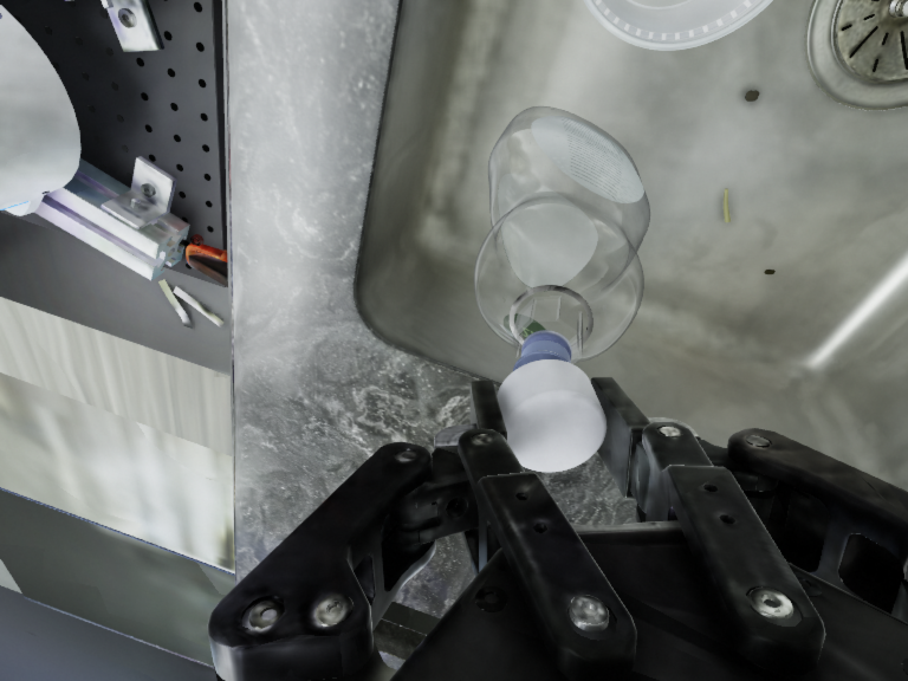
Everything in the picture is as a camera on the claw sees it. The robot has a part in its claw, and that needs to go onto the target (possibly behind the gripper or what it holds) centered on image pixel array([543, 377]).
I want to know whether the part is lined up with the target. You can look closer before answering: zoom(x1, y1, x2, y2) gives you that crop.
zoom(460, 310, 600, 450)
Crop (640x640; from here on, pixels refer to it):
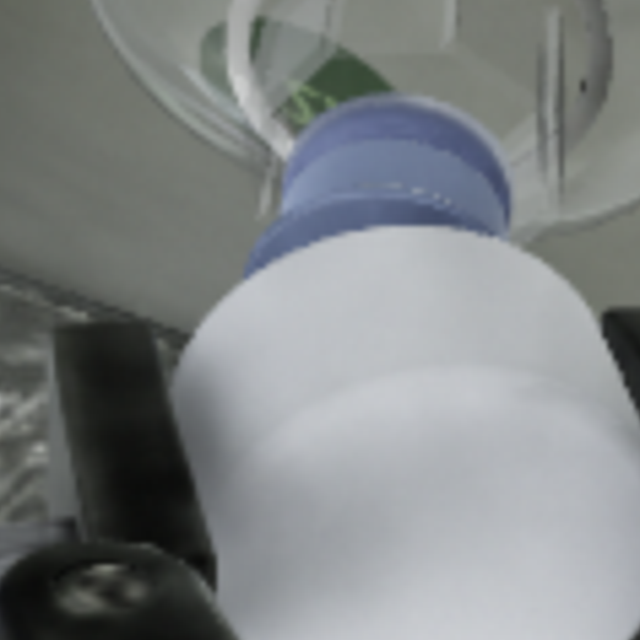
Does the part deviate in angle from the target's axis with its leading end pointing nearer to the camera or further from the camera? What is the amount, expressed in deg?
further, 7 degrees
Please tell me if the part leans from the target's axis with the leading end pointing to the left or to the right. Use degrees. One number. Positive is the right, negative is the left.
-15
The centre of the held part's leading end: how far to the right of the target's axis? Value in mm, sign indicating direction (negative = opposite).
1
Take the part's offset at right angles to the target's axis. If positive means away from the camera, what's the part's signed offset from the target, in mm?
+4 mm
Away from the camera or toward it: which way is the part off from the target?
away
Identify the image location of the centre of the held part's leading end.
(386, 411)
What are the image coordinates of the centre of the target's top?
(382, 308)
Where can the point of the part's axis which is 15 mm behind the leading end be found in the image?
(430, 546)
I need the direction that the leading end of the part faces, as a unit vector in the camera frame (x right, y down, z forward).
[-0.04, -0.50, 0.87]
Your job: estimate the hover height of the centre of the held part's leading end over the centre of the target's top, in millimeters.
6 mm
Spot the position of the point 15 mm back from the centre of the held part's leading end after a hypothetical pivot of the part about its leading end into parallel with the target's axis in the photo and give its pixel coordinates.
(368, 561)
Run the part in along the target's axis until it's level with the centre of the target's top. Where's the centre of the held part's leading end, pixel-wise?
(393, 354)
